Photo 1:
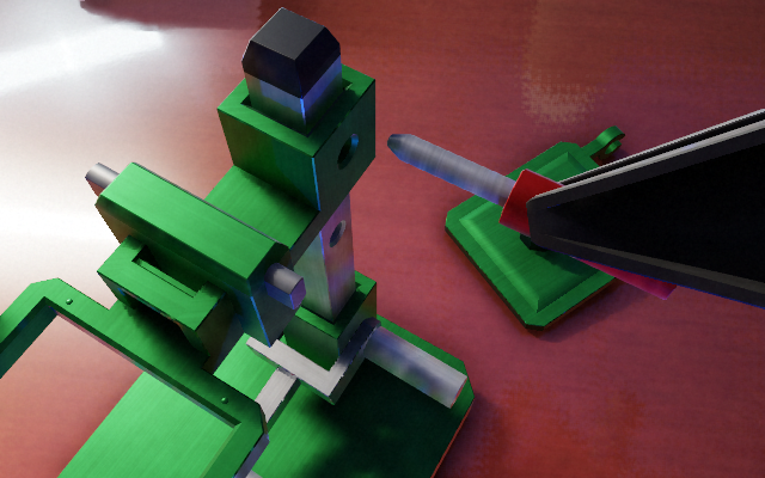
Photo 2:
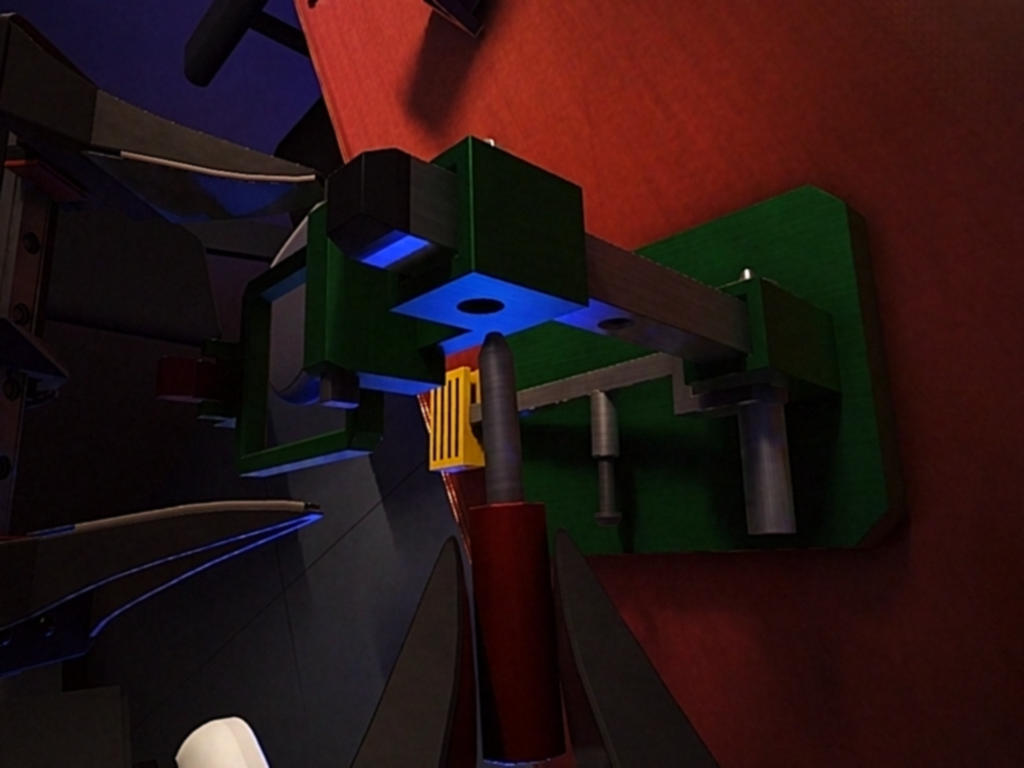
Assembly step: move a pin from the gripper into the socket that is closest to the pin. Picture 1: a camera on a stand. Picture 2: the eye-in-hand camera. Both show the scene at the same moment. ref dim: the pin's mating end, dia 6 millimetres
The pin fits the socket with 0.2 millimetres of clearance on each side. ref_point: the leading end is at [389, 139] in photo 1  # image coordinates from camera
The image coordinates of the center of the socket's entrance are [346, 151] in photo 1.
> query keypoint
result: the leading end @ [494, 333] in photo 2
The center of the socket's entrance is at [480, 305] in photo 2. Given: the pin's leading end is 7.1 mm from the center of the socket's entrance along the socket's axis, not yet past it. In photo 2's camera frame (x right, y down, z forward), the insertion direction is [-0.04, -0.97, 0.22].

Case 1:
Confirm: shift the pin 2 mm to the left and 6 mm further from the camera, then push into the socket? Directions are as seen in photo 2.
Yes. It's already straight, so go ahead.
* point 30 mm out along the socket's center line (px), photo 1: [468, 212]
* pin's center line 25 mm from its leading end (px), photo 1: [494, 187]
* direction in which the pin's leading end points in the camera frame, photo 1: [-0.88, -0.43, 0.22]
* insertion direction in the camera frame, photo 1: [-0.86, -0.45, 0.24]
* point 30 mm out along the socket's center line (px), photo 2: [485, 473]
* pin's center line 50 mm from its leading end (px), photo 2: [516, 646]
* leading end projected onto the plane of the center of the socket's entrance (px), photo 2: [492, 293]
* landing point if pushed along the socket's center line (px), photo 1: [361, 125]
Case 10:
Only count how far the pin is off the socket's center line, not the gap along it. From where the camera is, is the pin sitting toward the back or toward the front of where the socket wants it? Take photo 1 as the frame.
back
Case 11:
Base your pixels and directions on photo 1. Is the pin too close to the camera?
No.
